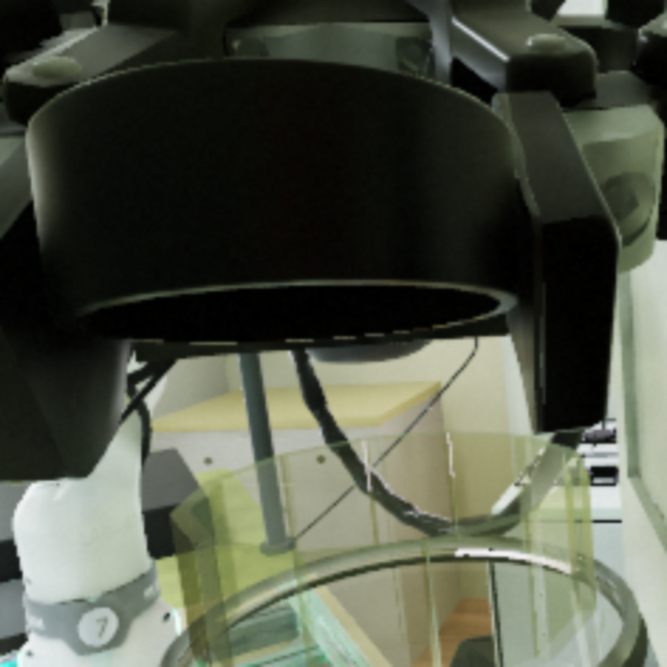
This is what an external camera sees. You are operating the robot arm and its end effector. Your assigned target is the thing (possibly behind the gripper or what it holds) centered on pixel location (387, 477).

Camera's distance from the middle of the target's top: 7.1 cm
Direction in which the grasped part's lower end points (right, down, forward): [0.07, 1.00, -0.01]
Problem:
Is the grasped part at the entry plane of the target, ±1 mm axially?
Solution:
No
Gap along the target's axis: 12.8 mm
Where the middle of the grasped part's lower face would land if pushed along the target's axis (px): (322, 462)
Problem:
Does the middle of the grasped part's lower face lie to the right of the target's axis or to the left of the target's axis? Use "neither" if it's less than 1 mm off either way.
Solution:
Left
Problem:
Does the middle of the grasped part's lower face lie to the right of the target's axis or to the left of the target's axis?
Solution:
Left
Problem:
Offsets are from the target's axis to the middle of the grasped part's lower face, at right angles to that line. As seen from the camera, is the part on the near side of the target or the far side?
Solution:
far
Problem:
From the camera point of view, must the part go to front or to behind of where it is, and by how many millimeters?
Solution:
To front, 8.4 mm
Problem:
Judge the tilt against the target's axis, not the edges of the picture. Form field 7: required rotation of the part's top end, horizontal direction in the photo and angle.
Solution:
Left, 4°
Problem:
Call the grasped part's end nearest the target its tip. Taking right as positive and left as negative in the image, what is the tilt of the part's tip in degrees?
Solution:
-4°
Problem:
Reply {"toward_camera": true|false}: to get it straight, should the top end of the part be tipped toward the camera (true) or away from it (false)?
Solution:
{"toward_camera": true}
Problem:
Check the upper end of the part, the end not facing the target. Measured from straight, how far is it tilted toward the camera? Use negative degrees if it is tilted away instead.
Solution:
-12°
